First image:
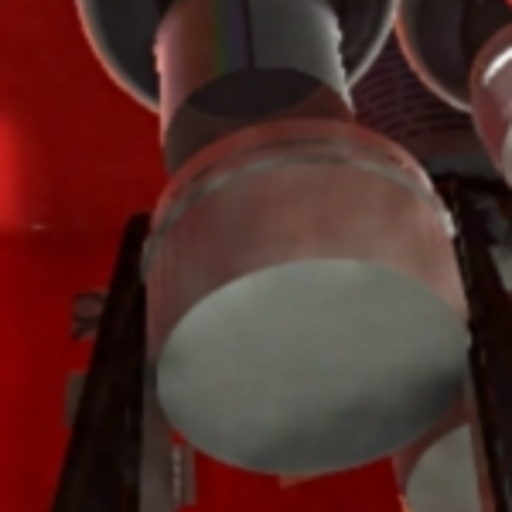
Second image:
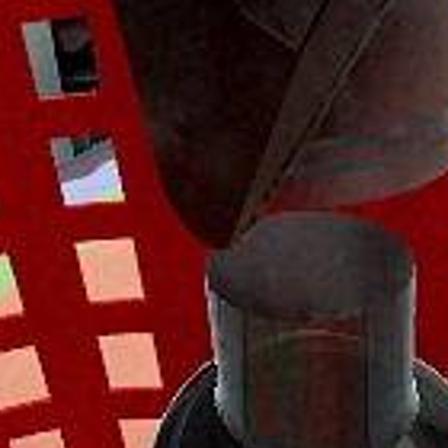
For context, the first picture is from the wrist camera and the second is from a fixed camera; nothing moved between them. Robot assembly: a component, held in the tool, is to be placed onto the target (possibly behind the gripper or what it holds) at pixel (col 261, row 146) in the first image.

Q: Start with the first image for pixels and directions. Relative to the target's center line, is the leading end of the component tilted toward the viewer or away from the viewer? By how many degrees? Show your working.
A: Leading end at (295, 227)
10 mm back along its center line: (306, 312)
If it were straight, that would be at (307, 311)
The difference has a component of 0.1 px away from the viewer
At about 7.94 px/mm, that's 0.1 / 7.94 = 0.0 mm
Its tail end leans asin(0.0 / 10) = 0° that way
=> 0°
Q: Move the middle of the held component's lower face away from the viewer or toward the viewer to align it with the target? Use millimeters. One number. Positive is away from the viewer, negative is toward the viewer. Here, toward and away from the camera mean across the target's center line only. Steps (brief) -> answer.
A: The first image: leading end at (295, 227), target at (261, 146)
The second image: leading end at (312, 140), target at (305, 259)
Let g be the gap along the axis, d the offset away from the first image's camera, and s the offset to the right in the first image
s ≈ 2.3 mm
In the first image it looks 7.8 mm out along the axis: 0.67 g + 0.74 d - 0.01 s = 7.8
In the second image it looks 11.4 mm out along the axis: 0.84 g - 0.37 d + 0.4 s = 11.4
Solving: g = 12.2 mm, d = -0.5 mm
=> 0.5
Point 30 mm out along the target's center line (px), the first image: (291, 396)
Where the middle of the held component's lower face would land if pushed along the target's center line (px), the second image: (317, 248)
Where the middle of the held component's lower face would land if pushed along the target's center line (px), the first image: (282, 139)
